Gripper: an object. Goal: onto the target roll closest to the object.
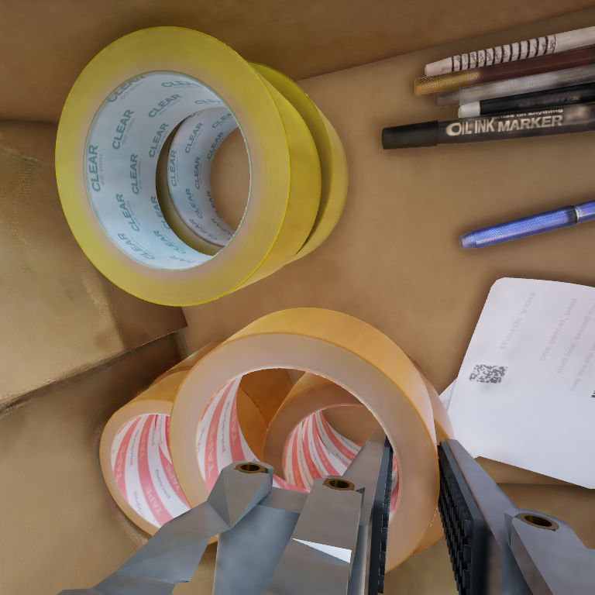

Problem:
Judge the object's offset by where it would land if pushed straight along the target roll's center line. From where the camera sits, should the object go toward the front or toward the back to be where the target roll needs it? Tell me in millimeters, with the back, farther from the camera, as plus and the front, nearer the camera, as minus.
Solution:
+34 mm
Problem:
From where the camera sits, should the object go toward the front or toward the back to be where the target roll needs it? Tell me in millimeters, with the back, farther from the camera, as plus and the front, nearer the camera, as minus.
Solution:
+34 mm
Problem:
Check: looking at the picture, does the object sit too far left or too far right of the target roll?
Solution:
Too far left
